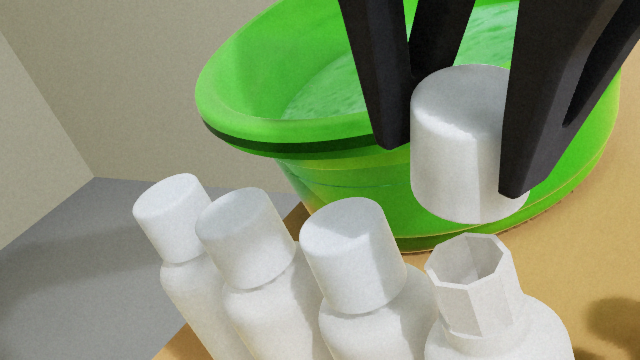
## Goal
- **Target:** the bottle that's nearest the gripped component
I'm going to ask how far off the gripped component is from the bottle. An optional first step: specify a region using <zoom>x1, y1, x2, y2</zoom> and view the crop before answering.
<zoom>290, 0, 560, 270</zoom>
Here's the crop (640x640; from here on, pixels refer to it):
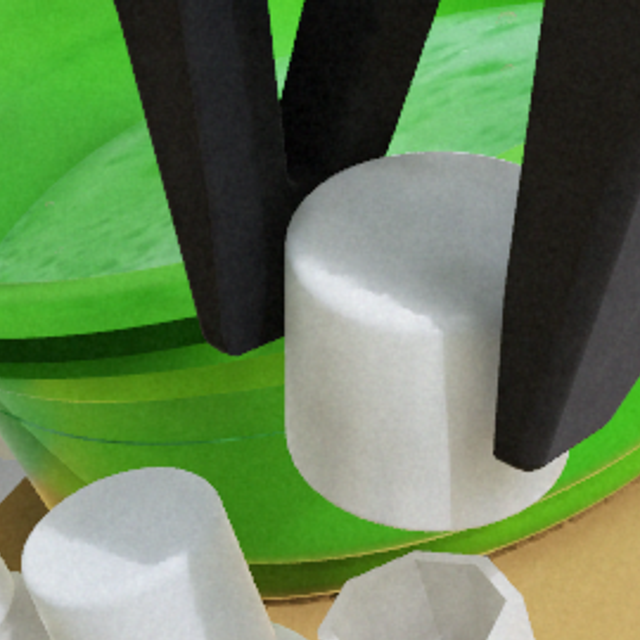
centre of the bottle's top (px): (416, 615)
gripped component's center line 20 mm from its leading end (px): (436, 256)
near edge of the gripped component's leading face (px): (451, 534)
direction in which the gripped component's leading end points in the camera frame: [0.11, 0.73, 0.67]
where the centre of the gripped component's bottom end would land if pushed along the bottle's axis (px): (472, 593)
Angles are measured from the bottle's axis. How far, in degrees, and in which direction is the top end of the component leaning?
14.0° to the right
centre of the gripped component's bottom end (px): (425, 433)
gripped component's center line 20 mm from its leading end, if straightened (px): (368, 244)
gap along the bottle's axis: 19.4 mm
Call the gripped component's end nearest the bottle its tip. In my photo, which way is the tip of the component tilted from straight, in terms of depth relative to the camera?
Away from the camera
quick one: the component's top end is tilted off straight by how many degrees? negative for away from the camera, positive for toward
+11.7°
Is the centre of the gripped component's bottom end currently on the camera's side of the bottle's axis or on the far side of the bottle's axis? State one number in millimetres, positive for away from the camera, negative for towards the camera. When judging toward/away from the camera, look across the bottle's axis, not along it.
+0.9
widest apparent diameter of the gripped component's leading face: 283 px
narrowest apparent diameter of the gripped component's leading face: 188 px
